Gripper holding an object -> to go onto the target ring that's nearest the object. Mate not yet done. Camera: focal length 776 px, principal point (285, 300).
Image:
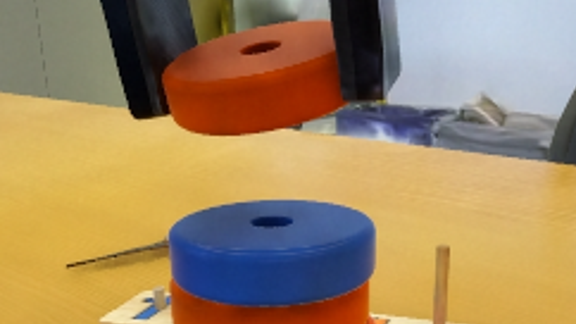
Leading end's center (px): (271, 100)
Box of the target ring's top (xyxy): [170, 197, 374, 251]
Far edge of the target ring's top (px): (270, 197)
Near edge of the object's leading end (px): (276, 133)
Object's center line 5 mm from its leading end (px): (265, 74)
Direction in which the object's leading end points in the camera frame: [0.19, 0.84, 0.52]
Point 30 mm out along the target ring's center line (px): (264, 46)
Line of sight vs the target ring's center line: 75.3°
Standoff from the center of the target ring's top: 0.020 m
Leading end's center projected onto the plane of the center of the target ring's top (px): (275, 203)
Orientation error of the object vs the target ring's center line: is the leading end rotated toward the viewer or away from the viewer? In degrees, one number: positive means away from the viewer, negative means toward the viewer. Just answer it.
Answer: 10.8
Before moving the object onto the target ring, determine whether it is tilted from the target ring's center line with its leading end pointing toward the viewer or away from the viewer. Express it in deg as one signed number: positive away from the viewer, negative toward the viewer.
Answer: 10.8
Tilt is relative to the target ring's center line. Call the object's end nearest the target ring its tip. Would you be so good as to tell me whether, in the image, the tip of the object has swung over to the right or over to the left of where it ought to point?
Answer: It has swung 9.2° over to the right.
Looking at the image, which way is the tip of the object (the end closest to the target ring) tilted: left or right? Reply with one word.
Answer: right
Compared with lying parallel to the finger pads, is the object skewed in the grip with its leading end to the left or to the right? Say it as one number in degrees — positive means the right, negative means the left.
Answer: 0.0
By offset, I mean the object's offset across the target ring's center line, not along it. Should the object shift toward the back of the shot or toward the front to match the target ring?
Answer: Toward the front
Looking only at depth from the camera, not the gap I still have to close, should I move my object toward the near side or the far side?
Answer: Toward the near side.
